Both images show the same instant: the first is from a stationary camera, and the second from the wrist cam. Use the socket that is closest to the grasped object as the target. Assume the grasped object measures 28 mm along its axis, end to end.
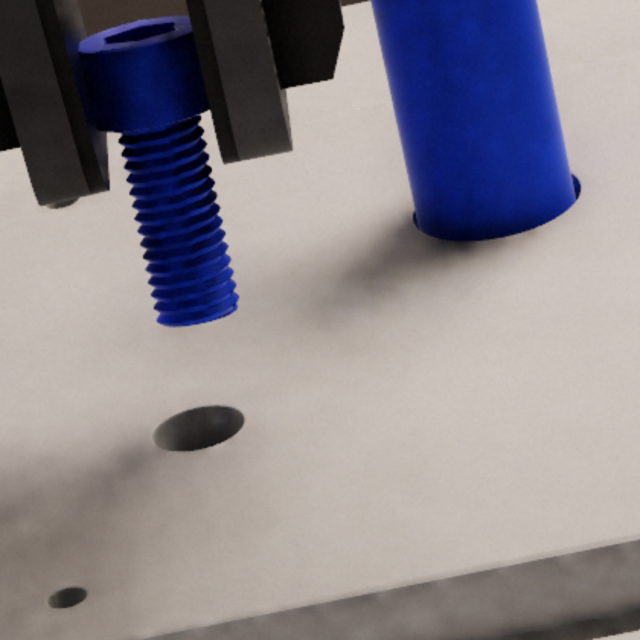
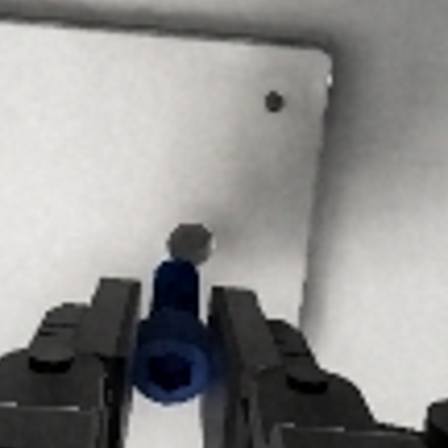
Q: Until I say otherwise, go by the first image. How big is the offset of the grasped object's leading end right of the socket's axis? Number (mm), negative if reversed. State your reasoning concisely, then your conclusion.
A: Leading end at (198, 315), socket at (198, 427)
Gap along the axis ≈ 10.5 mm
Pushed straight in, it lands at (221, 410)
Its miss has a component of 26.7 px right
Scale that way ≈ 10.35 px/mm
Offset = 26.7 / 10.35 = 2.6 mm
Answer: 2.6
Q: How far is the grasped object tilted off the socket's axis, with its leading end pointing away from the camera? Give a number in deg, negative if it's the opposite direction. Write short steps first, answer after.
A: Leading end at (198, 315)
20 mm back along its center line: (156, 115)
If it were straight, that would be at (154, 127)
The difference has a component of 15.3 px farther from the camera
At about 4.07 px/mm, that's 15.3 / 4.07 = 3.8 mm
Its rear end leans asin(3.8 / 20) = 11° that way, so its leading end points closer to the camera
Answer: -11
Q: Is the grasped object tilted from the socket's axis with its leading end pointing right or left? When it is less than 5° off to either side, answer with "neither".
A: neither
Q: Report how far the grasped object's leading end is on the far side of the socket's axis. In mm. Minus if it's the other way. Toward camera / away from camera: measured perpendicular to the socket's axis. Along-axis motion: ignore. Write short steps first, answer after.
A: The first image: leading end at (198, 315), socket at (198, 427)
The second image: leading end at (176, 275), socket at (190, 244)
Let g be the gap along the axis, d the offset away from the first image's camera, and s the offset to the right in the first image
s ≈ 2.6 mm
In the first image it looks 10.5 mm out along the axis: 0.9 g + 0.44 d = 10.5
In the second image it looks 5.6 mm out along the axis: 0.32 g + 0.95 d - 0.03 s = 5.6
Solving: g = 10.5 mm, d = 2.5 mm
Answer: 2.5
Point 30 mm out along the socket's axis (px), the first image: (131, 148)
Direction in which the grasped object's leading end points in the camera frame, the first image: [0.21, 0.94, 0.27]
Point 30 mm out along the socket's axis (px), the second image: (191, 304)
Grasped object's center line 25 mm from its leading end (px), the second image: (171, 360)
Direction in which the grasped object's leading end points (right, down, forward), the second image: [0.02, -0.42, 0.91]
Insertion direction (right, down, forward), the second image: [-0.01, -0.24, 0.97]
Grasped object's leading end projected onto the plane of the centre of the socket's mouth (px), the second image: (177, 256)
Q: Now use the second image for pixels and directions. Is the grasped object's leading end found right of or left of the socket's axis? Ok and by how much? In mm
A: Left, 2.6 mm
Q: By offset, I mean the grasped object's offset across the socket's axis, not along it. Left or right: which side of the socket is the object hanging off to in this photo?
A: left
